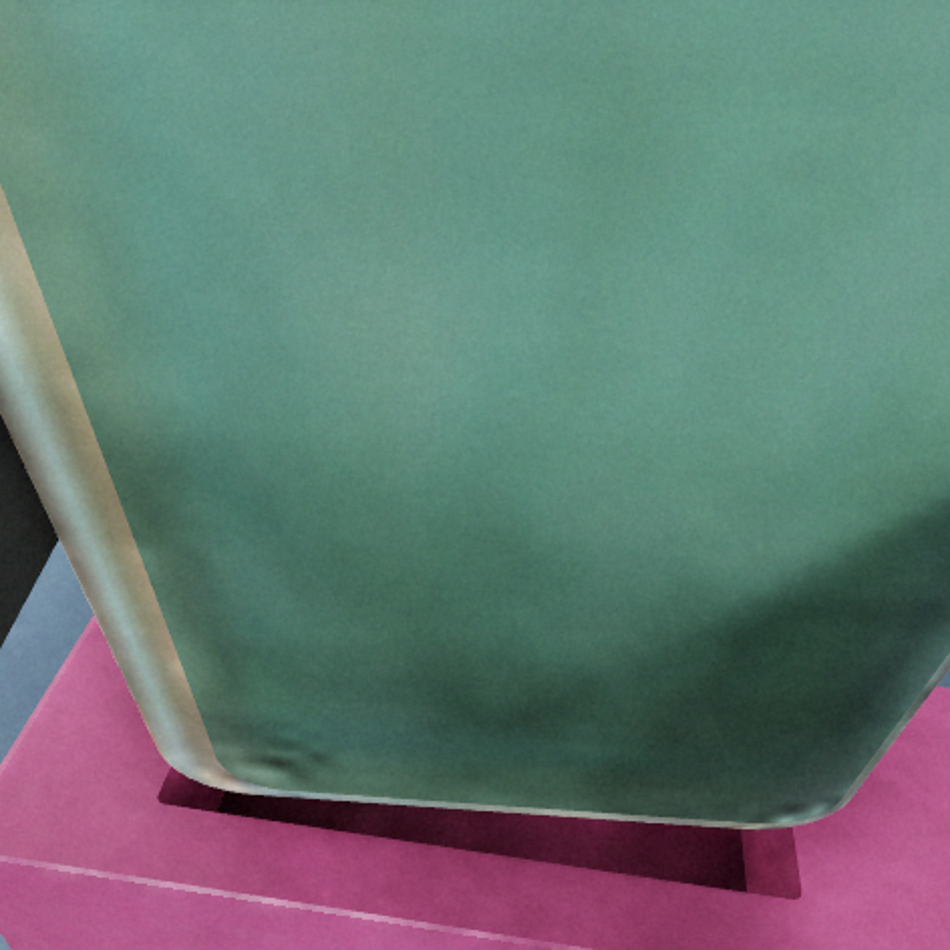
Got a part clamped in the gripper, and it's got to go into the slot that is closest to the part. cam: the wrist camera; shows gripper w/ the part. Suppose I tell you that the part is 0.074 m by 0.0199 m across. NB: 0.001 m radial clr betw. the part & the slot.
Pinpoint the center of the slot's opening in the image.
(481, 767)
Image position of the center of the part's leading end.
(500, 734)
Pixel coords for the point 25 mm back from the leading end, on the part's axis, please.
(512, 612)
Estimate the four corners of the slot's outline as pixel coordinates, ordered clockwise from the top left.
(219, 659), (779, 736), (803, 901), (154, 803)
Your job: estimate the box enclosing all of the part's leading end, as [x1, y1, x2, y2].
[210, 646, 787, 835]
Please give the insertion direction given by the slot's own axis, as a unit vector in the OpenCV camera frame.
[-0.04, 0.77, 0.64]
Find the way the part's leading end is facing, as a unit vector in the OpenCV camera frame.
[-0.03, 0.69, 0.72]
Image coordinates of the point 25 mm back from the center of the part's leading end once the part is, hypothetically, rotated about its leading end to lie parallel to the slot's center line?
(514, 591)
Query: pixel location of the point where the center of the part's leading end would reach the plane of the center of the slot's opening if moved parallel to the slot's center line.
(497, 766)
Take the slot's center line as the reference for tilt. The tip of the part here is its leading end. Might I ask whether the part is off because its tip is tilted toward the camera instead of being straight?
No
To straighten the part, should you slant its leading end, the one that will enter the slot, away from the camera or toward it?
toward
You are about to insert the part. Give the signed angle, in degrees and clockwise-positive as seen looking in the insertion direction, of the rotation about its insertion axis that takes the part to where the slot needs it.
+5°
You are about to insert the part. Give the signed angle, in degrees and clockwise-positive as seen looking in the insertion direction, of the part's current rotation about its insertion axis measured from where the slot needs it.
-5°
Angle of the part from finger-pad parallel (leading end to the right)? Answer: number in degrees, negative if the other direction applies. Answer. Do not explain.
0
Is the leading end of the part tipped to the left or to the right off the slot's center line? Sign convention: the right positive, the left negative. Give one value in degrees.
0
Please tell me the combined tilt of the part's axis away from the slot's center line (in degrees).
6 degrees
